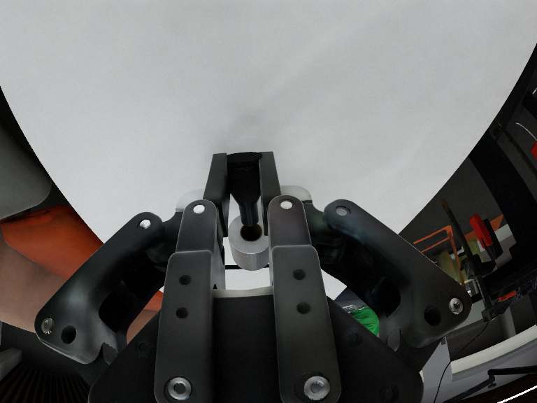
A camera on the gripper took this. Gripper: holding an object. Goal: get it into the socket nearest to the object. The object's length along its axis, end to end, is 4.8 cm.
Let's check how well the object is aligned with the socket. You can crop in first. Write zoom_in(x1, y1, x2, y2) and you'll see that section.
zoom_in(200, 150, 310, 260)
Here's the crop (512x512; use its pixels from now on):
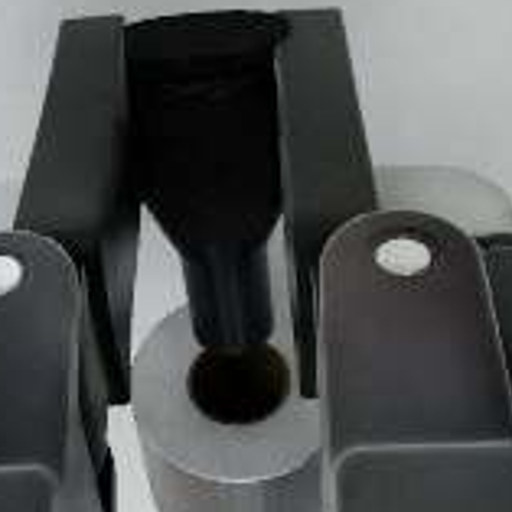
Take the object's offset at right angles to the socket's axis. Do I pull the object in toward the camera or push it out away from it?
Pull it in toward the camera, 2.5 mm.
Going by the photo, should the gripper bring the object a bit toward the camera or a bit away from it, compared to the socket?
A bit toward the camera, 2.5 mm.
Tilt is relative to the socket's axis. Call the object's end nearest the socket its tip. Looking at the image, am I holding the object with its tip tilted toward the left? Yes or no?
No
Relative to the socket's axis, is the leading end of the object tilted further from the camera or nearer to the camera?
Nearer
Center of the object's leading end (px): [233, 325]
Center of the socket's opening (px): [238, 380]
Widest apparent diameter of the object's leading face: 83 px
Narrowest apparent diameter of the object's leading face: 63 px
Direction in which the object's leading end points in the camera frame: [0.02, 0.68, 0.73]
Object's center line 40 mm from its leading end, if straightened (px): [225, 119]
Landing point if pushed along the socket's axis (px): [235, 364]
